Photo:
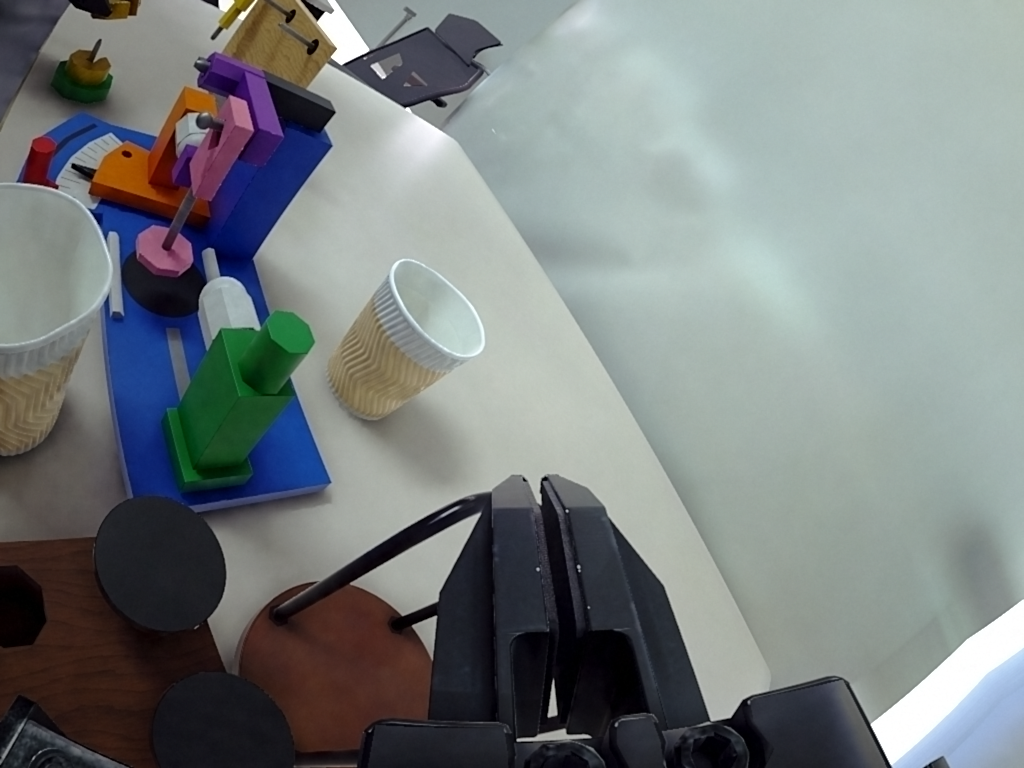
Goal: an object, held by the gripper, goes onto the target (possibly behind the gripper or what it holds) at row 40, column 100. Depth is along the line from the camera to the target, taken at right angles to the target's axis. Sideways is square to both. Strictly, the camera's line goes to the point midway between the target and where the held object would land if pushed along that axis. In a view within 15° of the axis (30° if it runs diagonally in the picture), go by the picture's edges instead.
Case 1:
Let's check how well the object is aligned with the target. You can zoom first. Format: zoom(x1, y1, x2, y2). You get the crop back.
zoom(50, 0, 150, 100)
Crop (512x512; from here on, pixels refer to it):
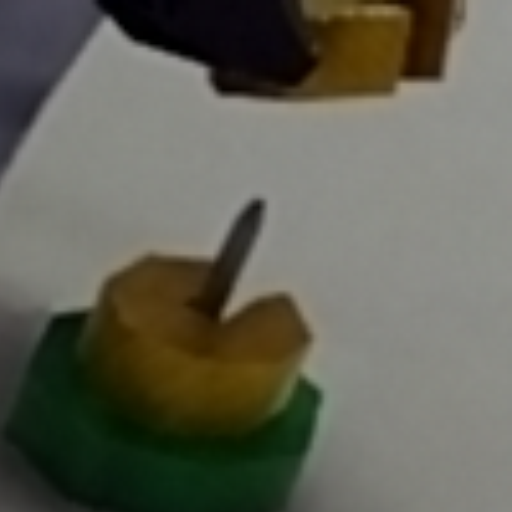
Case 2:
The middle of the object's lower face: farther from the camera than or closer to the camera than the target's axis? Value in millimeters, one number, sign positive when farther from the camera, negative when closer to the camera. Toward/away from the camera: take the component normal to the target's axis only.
-3.8
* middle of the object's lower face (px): [324, 80]
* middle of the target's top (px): [256, 206]
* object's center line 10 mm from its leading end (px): [335, 16]
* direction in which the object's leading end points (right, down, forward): [-0.42, 0.65, 0.63]
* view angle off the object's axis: 80°
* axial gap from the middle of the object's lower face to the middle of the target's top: 23.5 mm
